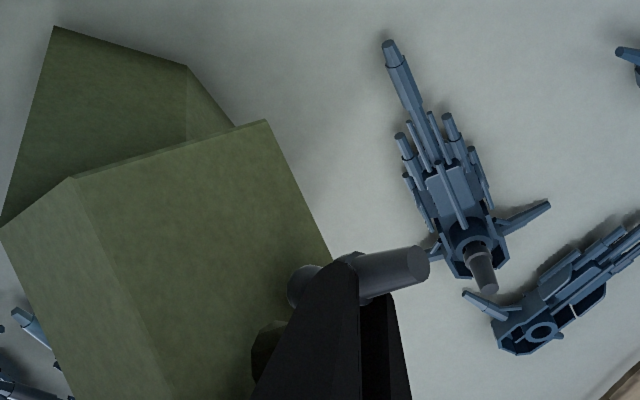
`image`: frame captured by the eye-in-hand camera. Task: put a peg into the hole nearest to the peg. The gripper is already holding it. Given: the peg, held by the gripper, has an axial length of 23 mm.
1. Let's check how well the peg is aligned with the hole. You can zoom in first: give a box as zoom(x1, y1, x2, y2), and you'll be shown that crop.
zoom(120, 20, 500, 400)
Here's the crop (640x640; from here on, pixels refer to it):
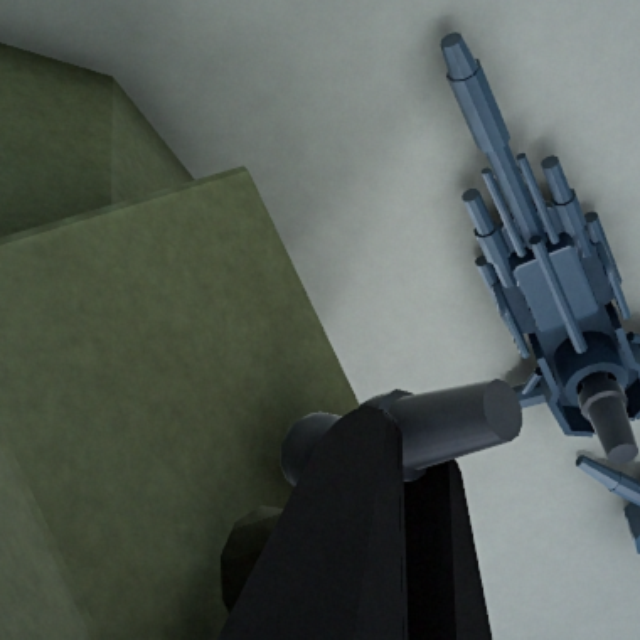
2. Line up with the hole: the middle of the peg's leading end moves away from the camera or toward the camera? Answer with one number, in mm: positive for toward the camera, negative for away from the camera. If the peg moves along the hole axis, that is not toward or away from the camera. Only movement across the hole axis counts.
+2.7
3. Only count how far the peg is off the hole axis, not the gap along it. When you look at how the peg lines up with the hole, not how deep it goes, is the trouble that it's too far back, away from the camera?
Yes
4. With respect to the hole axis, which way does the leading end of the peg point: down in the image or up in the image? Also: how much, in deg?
5° up
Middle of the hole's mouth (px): (280, 582)
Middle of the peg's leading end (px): (292, 462)
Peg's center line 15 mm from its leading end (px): (422, 430)
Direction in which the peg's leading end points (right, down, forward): [-0.71, 0.25, 0.66]
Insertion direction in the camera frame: [-0.68, 0.33, 0.65]
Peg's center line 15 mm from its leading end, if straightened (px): (417, 416)
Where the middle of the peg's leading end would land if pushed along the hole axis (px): (270, 470)
